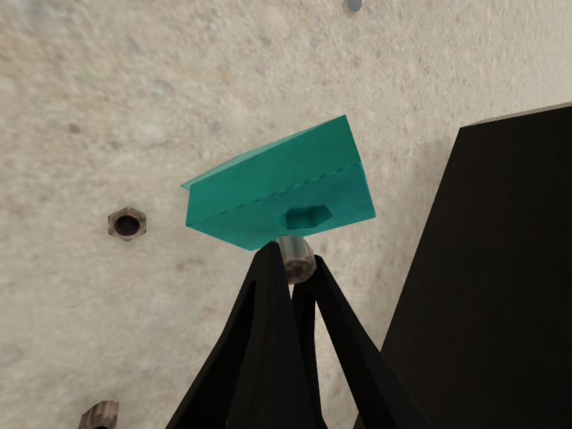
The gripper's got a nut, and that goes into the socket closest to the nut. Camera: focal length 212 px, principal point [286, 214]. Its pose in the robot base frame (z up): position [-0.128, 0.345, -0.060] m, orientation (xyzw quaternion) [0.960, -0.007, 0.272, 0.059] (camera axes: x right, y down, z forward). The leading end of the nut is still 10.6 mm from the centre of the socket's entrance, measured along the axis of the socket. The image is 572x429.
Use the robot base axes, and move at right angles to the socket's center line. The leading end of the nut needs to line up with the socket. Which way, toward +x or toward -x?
+x

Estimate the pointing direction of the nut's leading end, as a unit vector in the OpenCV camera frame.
[-0.12, -0.67, 0.73]

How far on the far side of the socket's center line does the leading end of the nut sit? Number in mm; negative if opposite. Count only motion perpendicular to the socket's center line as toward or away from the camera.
1.7

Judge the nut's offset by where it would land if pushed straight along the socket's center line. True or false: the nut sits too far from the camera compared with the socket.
True

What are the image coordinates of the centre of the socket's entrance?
[304, 218]

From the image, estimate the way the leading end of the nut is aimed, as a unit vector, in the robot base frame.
[0.31, 0.58, -0.75]

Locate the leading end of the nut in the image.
[286, 243]

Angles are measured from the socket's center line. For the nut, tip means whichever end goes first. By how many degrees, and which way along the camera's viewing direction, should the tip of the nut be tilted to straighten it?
20° toward the camera

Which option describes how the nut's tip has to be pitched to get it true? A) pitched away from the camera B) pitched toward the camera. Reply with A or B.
B

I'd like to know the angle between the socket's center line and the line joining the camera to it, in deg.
65

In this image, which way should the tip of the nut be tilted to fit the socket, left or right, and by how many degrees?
Right, 3 degrees

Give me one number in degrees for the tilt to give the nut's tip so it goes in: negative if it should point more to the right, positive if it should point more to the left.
-3°

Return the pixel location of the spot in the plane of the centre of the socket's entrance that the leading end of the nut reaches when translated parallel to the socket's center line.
[284, 222]

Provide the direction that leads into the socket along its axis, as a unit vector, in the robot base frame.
[0.19, 0.82, -0.53]

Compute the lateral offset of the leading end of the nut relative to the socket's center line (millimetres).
9.7
